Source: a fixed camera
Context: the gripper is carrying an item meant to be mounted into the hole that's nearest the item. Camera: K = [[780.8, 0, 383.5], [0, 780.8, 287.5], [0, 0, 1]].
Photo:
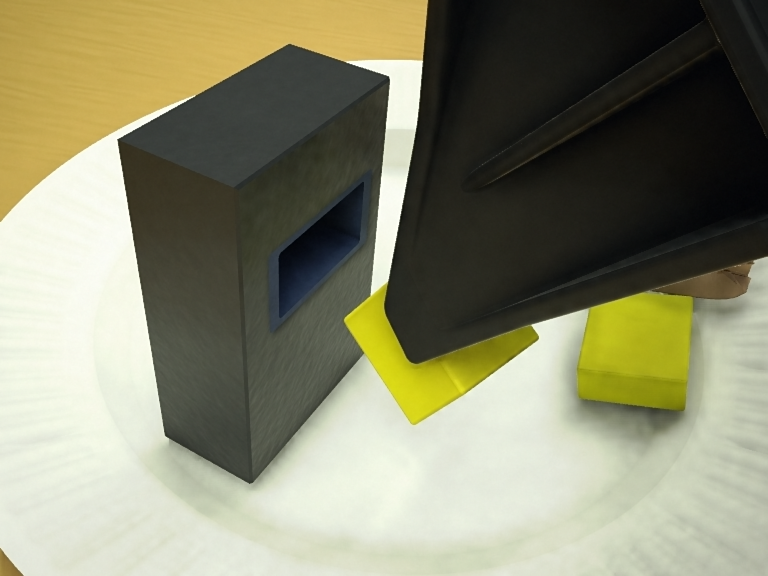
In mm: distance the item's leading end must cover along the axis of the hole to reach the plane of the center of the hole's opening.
19.4 mm
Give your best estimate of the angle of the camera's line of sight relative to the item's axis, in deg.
83
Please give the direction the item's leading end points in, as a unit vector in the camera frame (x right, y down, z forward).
[-0.55, -0.82, 0.13]
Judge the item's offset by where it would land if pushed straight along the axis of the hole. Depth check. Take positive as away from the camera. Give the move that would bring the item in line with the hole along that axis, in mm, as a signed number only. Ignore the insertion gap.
-2.8
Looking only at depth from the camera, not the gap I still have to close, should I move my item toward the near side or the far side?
Toward the near side.
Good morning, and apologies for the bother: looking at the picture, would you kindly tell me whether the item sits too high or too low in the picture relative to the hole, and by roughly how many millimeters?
Too high, by 1.1 mm
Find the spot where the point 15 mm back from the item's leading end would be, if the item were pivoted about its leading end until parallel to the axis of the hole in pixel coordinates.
[476, 306]
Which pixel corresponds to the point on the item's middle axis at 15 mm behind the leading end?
[451, 339]
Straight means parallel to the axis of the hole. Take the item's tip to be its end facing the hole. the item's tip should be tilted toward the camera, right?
no
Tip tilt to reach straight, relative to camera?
10° away from the camera.
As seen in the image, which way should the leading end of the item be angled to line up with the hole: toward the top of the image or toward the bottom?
bottom
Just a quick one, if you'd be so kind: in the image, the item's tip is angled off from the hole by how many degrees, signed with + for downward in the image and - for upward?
-33°
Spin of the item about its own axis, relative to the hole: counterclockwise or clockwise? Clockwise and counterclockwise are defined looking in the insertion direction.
clockwise
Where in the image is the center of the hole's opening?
[323, 247]
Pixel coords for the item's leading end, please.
[410, 278]
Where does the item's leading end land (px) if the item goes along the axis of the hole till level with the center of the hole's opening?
[330, 245]
